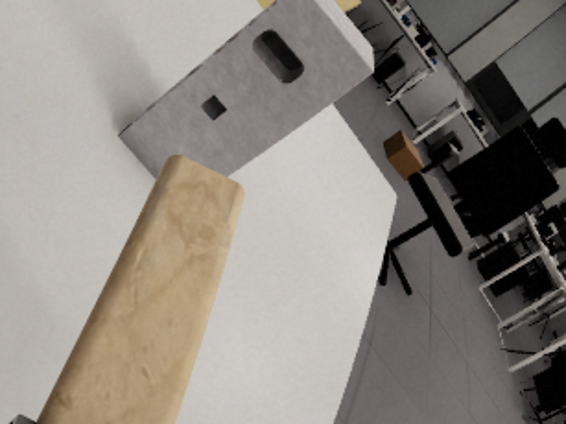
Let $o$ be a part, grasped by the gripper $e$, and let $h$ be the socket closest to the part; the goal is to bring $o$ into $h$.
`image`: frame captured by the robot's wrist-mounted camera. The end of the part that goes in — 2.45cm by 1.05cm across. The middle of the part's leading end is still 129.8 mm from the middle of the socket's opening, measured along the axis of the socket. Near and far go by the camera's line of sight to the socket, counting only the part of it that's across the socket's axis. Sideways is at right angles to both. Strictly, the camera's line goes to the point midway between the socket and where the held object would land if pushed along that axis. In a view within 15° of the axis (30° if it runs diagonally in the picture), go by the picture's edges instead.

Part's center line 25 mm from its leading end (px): (179, 243)
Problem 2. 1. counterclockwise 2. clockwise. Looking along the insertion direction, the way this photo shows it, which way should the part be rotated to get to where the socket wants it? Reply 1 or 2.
2
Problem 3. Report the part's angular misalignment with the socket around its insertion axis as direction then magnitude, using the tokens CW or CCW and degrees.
CCW 21
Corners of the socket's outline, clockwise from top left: (247, 44), (270, 25), (308, 70), (285, 87)
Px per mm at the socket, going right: 2.0
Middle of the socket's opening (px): (278, 57)
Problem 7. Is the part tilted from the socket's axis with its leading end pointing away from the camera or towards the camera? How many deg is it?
Towards, 10 degrees
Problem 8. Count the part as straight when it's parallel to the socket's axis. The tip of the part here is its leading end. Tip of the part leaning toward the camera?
Yes
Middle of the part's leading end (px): (204, 179)
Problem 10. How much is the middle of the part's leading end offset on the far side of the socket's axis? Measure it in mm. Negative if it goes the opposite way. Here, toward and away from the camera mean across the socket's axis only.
-0.2
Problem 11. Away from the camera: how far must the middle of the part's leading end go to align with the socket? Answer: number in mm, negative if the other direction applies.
0.2
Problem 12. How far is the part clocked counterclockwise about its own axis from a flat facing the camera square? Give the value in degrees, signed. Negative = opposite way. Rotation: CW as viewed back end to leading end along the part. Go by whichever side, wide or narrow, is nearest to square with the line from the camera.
-8
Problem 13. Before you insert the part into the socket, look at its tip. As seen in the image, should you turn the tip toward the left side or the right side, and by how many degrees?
The right side, 7 degrees
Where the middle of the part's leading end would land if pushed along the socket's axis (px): (277, 56)
